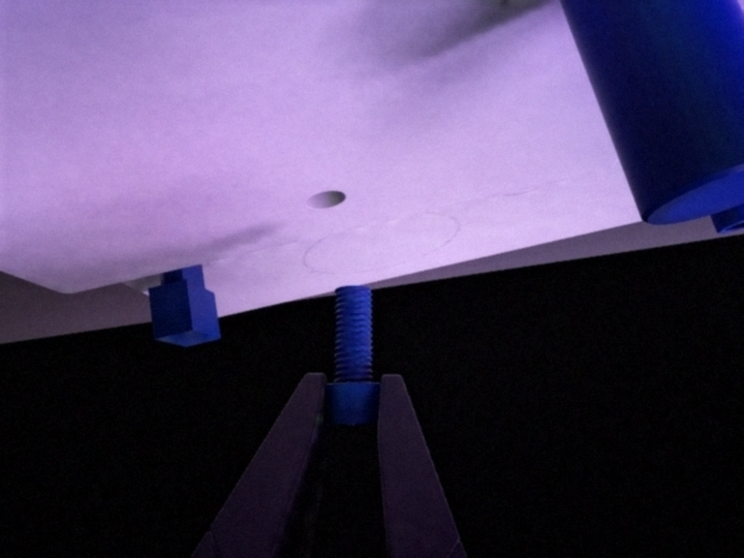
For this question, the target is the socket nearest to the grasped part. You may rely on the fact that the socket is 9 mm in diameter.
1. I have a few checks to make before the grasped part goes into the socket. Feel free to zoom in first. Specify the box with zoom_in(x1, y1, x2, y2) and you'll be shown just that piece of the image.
zoom_in(210, 140, 530, 460)
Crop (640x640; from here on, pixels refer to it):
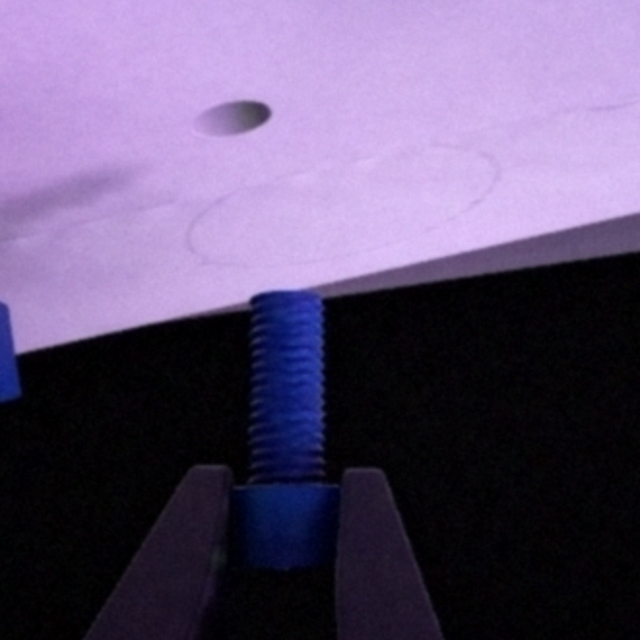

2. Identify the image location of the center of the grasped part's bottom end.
(286, 299)

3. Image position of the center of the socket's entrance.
(231, 120)

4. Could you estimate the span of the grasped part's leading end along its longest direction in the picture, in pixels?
75

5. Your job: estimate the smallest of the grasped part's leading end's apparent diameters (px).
18

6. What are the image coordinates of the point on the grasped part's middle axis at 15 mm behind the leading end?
(288, 437)

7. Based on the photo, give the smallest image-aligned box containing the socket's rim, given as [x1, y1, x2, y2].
[192, 102, 270, 137]

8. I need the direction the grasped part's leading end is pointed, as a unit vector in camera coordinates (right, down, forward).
[-0.02, -0.97, 0.26]

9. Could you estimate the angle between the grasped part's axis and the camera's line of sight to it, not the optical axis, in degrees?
76

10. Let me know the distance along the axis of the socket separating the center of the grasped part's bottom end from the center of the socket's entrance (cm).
2.2

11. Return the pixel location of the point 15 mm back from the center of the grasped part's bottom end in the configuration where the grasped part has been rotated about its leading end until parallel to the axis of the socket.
(315, 434)

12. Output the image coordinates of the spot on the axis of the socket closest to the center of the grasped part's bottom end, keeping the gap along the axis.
(270, 302)

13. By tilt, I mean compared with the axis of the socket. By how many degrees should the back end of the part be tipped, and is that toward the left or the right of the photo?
11°, toward the right.

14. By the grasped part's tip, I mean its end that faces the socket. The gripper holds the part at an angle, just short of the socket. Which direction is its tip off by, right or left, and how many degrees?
Right, 11 degrees

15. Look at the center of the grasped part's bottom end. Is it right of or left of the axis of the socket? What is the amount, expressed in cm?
0.2 cm right

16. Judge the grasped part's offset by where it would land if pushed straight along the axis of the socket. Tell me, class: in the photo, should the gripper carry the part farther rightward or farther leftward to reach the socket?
It should carry it farther leftward.

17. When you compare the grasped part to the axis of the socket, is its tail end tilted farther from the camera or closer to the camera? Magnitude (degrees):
0°

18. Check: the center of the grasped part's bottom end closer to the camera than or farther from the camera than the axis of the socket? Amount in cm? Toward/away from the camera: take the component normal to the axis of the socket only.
0.0 cm

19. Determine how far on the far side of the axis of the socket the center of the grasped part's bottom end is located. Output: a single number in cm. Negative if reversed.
0.0

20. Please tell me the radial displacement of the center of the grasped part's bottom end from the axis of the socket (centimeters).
0.2
